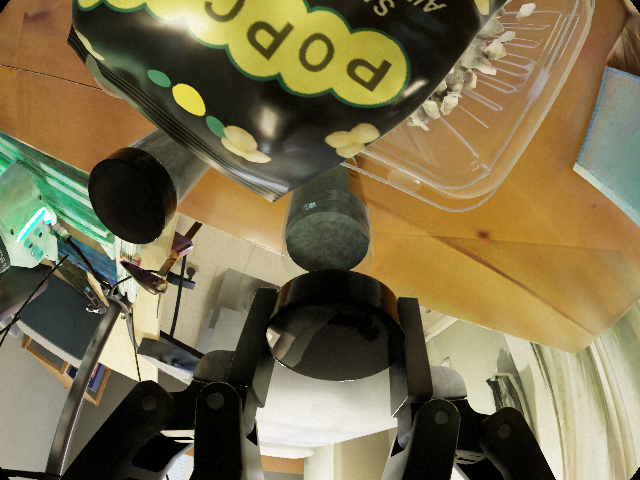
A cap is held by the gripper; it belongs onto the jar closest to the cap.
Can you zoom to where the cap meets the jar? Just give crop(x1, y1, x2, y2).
crop(240, 170, 470, 400)
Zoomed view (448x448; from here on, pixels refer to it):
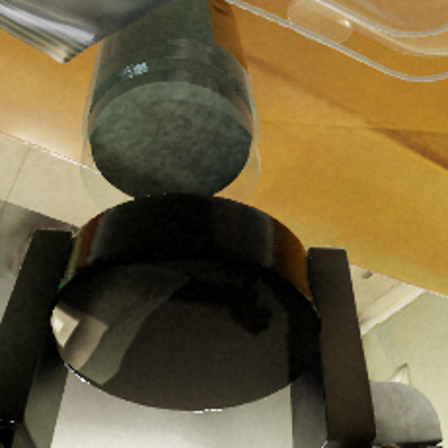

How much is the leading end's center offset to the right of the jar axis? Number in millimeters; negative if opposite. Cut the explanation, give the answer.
2.9

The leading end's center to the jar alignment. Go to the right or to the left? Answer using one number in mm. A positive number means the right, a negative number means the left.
-2.9

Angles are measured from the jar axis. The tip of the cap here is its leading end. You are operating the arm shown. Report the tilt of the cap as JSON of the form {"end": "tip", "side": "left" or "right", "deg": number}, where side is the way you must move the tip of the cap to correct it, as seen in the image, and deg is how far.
{"end": "tip", "side": "left", "deg": 4}

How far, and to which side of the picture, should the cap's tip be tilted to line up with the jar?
4° to the left

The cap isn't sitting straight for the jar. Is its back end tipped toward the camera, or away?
Toward

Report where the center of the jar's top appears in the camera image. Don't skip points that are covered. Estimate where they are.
[170, 149]

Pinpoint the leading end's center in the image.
[186, 289]

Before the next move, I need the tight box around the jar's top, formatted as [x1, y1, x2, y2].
[90, 82, 249, 203]

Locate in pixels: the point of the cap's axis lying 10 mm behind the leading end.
[183, 335]

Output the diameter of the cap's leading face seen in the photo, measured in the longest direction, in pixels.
252 px

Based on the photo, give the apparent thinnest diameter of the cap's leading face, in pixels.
166 px

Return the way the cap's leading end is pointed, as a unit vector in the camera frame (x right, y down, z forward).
[0.09, -0.54, 0.84]

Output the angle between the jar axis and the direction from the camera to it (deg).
40°

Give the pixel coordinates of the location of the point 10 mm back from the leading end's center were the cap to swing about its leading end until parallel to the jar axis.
[187, 339]

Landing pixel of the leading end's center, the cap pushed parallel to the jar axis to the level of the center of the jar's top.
[182, 149]
